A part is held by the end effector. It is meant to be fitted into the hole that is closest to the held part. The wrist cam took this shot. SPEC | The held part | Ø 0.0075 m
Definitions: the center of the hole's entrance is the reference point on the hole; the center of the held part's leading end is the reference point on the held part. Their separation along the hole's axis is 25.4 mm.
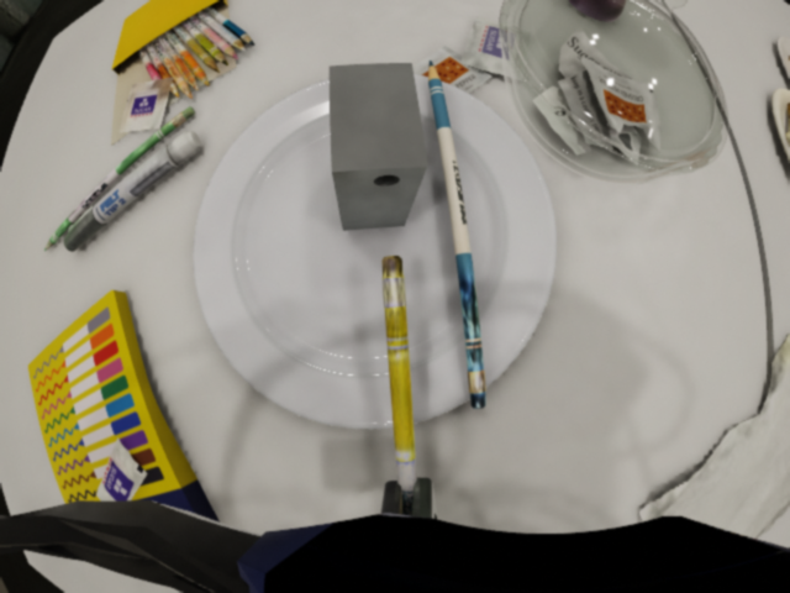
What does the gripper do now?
Tilt the part's rear end 6° closer to the camera, pivoting on its leading end. Shift the part 0.8 mm right and 5.4 mm closer to the camera. Then push it straight in.
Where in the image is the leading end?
[391, 256]
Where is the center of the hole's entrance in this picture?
[386, 180]
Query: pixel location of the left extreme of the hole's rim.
[373, 182]
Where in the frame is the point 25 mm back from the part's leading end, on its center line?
[396, 330]
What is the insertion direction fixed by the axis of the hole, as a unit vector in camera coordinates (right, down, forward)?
[-0.10, -0.99, 0.10]
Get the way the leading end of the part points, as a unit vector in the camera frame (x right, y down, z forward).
[-0.07, -1.00, -0.02]
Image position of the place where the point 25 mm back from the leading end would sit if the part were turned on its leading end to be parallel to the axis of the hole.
[398, 331]
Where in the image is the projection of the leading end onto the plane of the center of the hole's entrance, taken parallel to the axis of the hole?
[385, 187]
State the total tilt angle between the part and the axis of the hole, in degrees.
7
